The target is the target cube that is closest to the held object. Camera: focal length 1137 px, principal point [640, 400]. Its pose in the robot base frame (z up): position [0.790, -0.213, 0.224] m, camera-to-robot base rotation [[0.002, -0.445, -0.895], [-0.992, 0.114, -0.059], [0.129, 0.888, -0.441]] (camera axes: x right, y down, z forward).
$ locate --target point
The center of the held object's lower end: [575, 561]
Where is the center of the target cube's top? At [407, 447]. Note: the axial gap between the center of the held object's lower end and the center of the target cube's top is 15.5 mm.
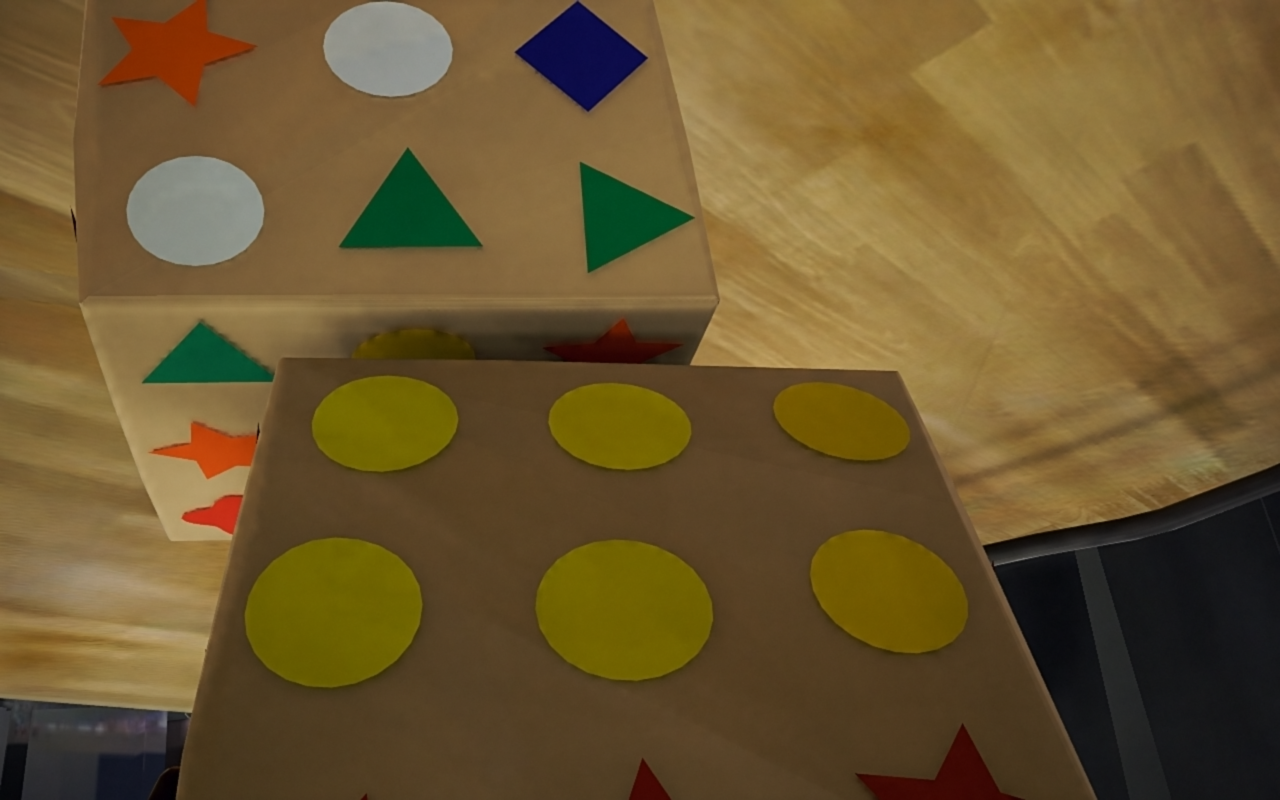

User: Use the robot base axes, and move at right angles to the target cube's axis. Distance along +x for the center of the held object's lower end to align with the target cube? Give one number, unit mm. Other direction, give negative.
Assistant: -0.8
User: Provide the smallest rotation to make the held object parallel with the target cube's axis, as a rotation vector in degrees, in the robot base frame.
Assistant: [-1, -21, 0]
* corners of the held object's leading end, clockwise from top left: [274, 347], [903, 359], [775, 704], [311, 723]
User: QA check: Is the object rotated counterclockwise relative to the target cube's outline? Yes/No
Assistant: Yes
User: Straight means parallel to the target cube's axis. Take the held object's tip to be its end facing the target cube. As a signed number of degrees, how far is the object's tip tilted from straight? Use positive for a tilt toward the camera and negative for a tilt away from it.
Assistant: -21°
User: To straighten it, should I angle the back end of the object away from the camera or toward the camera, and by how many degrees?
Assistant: Away from the camera, 21 degrees
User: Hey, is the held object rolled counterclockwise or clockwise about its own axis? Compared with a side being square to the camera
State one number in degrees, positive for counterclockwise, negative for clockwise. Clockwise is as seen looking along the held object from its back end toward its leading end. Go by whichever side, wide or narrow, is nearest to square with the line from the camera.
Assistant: -10
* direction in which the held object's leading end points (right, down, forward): [-0.13, -0.67, 0.73]
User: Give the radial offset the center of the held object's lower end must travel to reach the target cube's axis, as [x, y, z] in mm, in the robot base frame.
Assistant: [-0.8, 16.9, 0.0]
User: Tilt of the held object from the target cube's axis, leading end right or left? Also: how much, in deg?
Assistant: right, 1°
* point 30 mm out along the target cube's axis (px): [418, 726]
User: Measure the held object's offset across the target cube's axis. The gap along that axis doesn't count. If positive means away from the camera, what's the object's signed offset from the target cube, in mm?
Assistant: -2.3 mm
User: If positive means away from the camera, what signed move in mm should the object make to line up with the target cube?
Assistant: +2.3 mm
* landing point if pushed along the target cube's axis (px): [560, 426]
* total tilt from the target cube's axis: 21°
